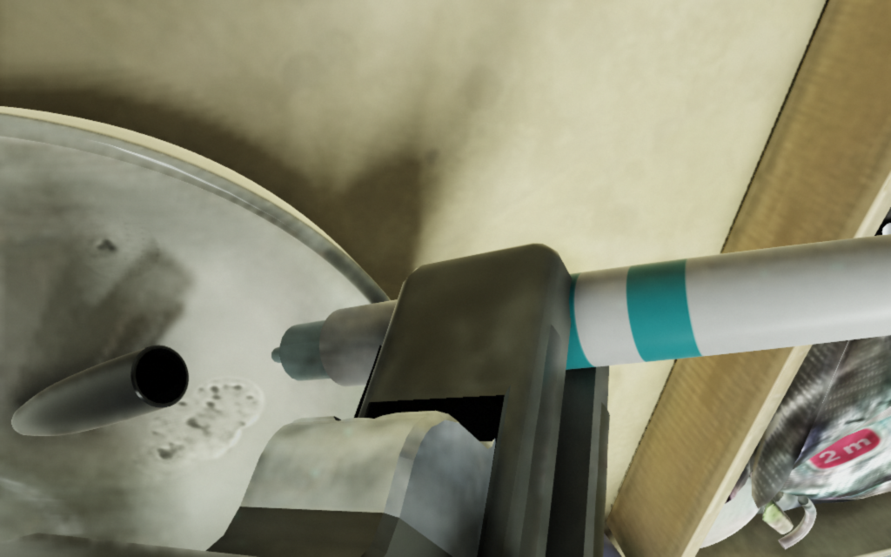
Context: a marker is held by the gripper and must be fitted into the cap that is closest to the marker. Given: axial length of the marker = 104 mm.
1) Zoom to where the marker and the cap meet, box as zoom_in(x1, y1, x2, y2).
zoom_in(70, 170, 430, 530)
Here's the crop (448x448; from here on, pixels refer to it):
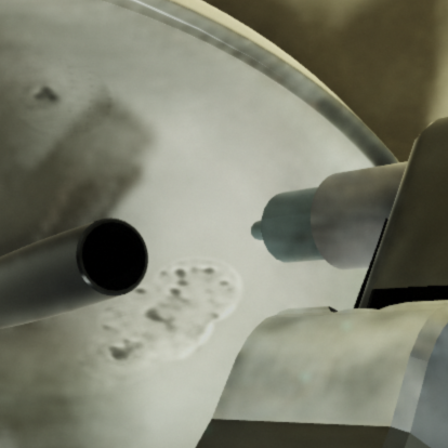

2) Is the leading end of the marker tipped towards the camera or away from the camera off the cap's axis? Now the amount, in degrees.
4 deg away

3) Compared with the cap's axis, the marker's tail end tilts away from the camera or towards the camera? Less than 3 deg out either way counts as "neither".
towards

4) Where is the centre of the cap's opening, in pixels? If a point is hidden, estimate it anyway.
[115, 256]

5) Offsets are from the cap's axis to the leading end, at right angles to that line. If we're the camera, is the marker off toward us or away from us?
away from us

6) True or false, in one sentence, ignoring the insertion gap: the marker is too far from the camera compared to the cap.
True, it is too far from the camera.

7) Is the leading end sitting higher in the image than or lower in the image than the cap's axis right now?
lower

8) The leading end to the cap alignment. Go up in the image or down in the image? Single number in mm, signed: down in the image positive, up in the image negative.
-2.9

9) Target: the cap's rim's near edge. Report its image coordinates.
[83, 265]

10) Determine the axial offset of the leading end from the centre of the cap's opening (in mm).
28.3

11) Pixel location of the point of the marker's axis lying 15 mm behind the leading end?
[334, 221]

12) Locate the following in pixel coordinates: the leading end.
[254, 231]

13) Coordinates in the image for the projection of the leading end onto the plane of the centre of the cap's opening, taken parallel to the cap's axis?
[125, 272]

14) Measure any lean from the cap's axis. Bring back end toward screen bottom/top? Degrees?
Toward screen top, 7°
